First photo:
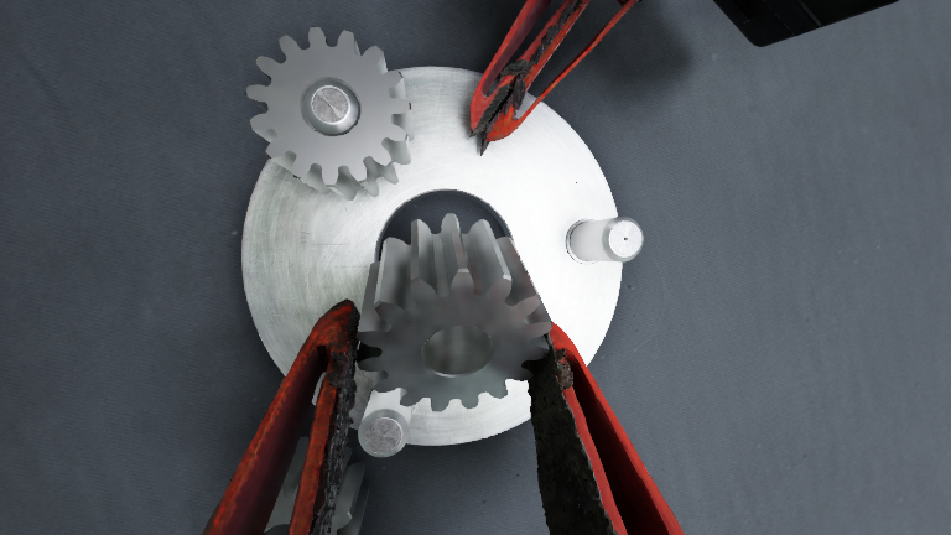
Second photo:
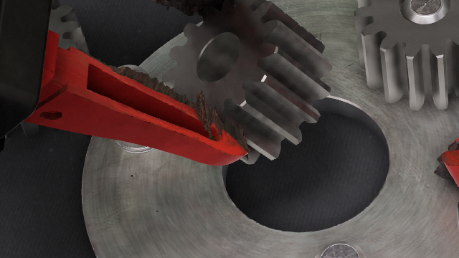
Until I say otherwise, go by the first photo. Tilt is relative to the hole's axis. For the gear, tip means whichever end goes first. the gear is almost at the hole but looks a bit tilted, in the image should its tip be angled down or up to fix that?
its tip should be angled down.
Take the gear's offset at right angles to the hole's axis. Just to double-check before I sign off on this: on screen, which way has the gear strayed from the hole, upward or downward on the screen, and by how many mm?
Downward, 5.7 mm
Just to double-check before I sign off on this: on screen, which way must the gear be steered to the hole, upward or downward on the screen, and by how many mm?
Upward, 5.7 mm
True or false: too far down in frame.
True
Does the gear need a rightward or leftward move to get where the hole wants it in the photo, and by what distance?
Rightward, 1.8 mm
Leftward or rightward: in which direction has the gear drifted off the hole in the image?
Leftward
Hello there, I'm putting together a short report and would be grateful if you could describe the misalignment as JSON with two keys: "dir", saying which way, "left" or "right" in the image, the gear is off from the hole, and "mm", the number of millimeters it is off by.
{"dir": "left", "mm": 1.8}
